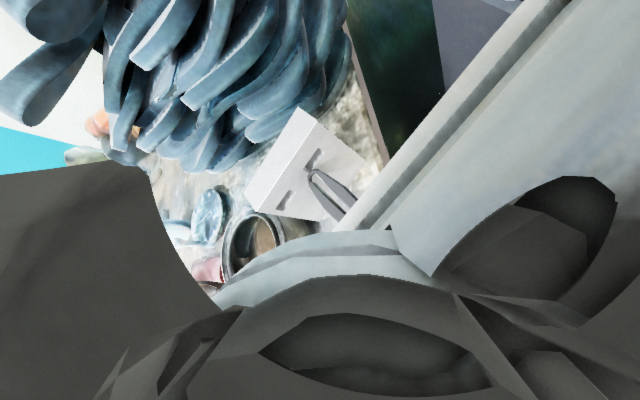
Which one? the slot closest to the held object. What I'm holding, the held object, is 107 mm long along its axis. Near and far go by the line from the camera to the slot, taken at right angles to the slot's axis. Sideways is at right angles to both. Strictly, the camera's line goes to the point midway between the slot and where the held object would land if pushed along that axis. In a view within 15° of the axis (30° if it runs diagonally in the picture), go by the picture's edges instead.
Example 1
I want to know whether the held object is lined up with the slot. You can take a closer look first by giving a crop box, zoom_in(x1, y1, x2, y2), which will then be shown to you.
zoom_in(270, 130, 370, 230)
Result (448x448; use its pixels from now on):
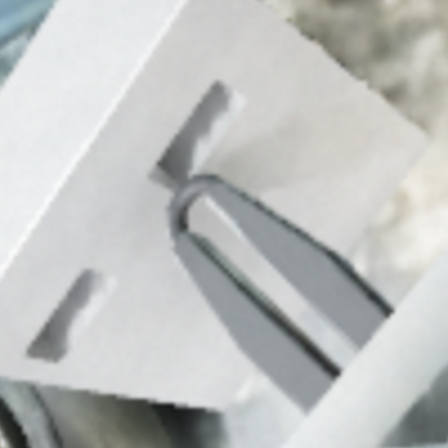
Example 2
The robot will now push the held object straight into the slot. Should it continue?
No. Move the held object 9.2 mm toward the top of the picture and 4.4 mm nearer to the camera. Then push it straight in.
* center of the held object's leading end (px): (177, 190)
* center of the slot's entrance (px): (197, 138)
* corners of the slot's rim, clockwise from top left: (215, 78), (248, 99), (180, 194), (145, 178)
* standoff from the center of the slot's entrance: 1.1 mm
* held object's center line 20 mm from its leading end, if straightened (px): (242, 254)
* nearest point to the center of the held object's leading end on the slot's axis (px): (200, 142)
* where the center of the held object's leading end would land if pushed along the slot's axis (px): (174, 187)
